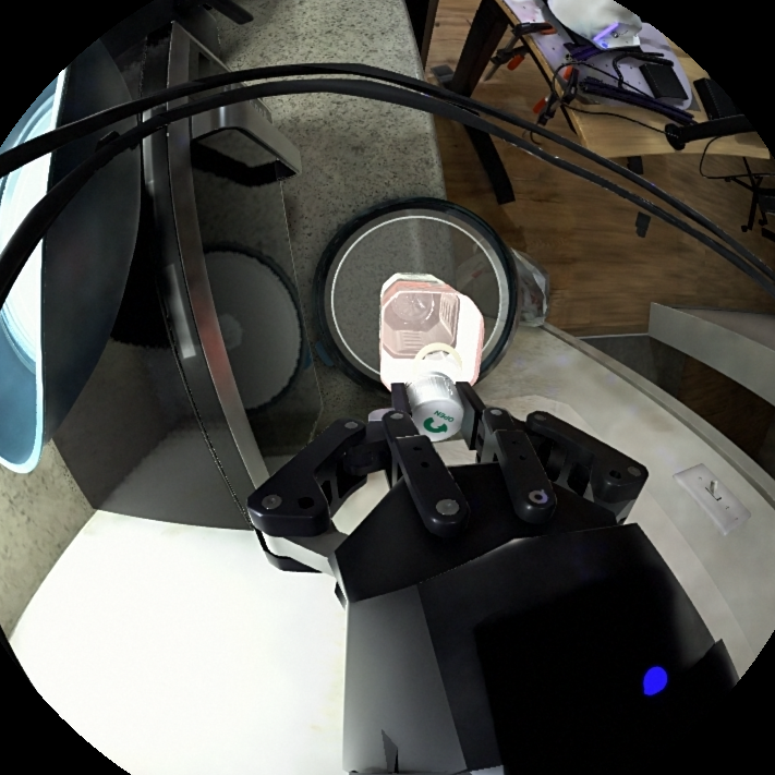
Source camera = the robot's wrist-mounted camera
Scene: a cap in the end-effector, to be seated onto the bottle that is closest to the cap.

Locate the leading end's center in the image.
(427, 393)
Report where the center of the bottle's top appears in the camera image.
(443, 381)
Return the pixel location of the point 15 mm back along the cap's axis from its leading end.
(432, 411)
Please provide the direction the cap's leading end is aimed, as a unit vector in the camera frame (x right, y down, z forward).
[-0.04, -0.61, 0.79]
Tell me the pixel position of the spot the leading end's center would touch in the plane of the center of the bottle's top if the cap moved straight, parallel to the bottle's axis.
(426, 388)
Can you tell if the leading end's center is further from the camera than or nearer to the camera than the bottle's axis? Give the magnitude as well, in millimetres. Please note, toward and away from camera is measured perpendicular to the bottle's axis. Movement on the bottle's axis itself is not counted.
1 mm further
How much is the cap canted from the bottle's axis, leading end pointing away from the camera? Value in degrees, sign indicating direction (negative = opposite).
-13
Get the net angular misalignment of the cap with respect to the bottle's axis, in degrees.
13
